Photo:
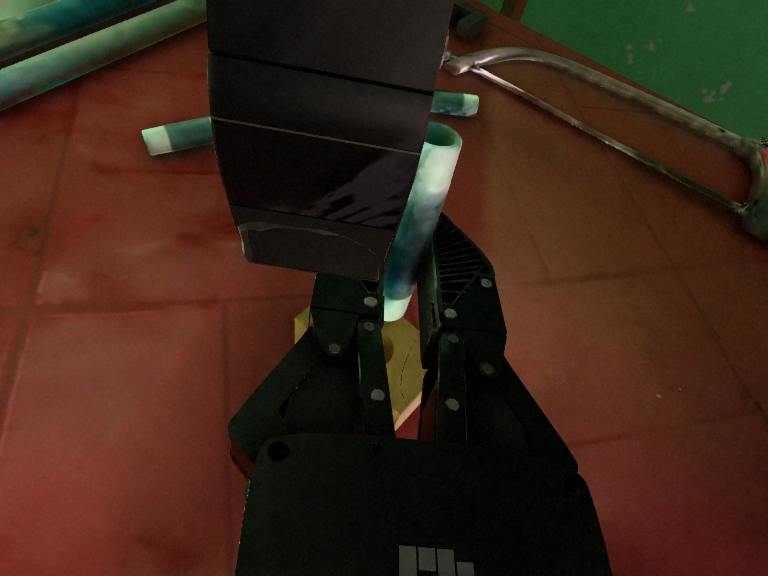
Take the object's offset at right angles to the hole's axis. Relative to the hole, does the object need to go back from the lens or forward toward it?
Forward toward the lens, 6.4 mm.

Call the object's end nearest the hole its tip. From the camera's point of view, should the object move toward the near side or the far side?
Toward the near side.

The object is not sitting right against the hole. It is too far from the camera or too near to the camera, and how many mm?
Too far from the camera, by 6.4 mm.

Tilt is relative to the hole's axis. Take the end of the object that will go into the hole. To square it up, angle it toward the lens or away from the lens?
Away from the lens

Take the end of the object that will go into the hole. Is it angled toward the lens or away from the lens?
Toward the lens
